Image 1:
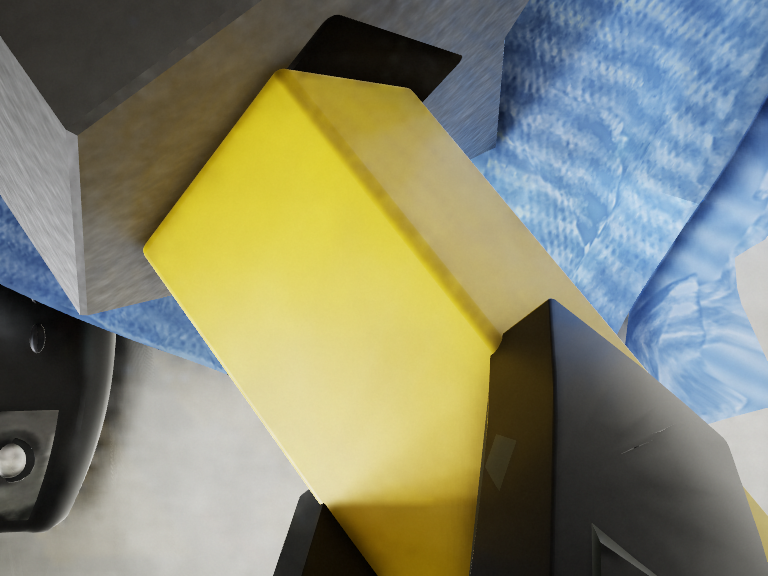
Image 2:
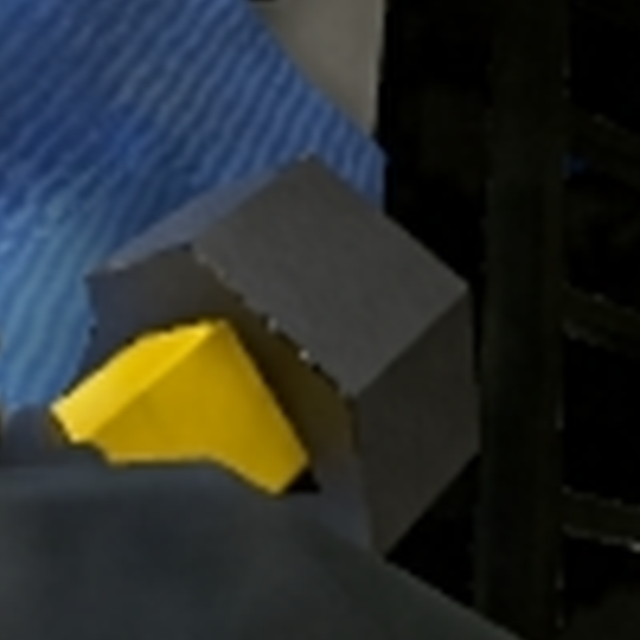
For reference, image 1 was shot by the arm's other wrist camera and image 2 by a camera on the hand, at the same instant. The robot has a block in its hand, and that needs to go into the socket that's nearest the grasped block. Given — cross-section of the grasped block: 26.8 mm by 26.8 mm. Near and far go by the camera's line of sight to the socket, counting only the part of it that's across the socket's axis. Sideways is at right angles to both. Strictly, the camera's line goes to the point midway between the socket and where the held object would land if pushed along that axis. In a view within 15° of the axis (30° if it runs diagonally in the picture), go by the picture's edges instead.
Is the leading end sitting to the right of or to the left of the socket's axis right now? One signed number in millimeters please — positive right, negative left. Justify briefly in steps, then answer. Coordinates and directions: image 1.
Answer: Leading end at [281, 161], socket at [319, 142]
Gap along the axis ≈ 0.1 mm
Pushed straight in, it lands at [280, 161]
Its miss has a component of 42.6 px left
Scale that way ≈ 8.56 px/mm
Offset = 42.6 / 8.56 = 5.0 mm
=> -5.0

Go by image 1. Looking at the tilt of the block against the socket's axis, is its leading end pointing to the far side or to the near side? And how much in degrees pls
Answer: 0 deg

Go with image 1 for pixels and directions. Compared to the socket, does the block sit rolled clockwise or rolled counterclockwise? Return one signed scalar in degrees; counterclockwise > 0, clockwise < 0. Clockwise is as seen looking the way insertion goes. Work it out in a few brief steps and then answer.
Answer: Across its leading end, its midline runs from [219, 236] to [353, 74]
Matched to the socket, that would run from [218, 236] to [354, 74]
So it's rolled about 1° counterclockwise
=> +1

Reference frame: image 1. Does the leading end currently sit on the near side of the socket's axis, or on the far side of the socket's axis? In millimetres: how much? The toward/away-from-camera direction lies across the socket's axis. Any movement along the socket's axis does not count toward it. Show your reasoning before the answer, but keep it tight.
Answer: Image 1: leading end at [281, 161], socket at [319, 142]
Image 2: leading end at [223, 395], socket at [217, 413]
Let g be the gap along the axis, d the offset away from image 1's camera, and s the offset to the right in image 1
s ≈ -5.0 mm
In image 1 it looks -1.0 mm out along the axis: 0.92 g + 0.38 d + 0.01 s = -1.0
In image 2 it looks -1.6 mm across the axis (down is positive): -0.71 d + 0.7 s = -1.6
Solving: g = 0.1 mm, d = -2.7 mm
=> 2.7 mm to the near side

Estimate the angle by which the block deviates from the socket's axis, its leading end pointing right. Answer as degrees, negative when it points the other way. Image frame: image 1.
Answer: 0

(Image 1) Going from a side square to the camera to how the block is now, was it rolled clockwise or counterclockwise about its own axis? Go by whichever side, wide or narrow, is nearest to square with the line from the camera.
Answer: counterclockwise
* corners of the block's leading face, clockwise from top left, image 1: [276, 61], [409, 84], [284, 225], [135, 250]
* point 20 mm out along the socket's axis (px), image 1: [422, 273]
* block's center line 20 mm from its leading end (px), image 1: [386, 297]
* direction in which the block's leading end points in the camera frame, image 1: [-0.60, -0.78, 0.18]
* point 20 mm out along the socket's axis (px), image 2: [134, 485]
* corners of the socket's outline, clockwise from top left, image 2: [123, 341], [224, 320], [324, 494], [211, 494]
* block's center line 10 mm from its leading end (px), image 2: [182, 431]
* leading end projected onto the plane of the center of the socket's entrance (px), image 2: [223, 395]
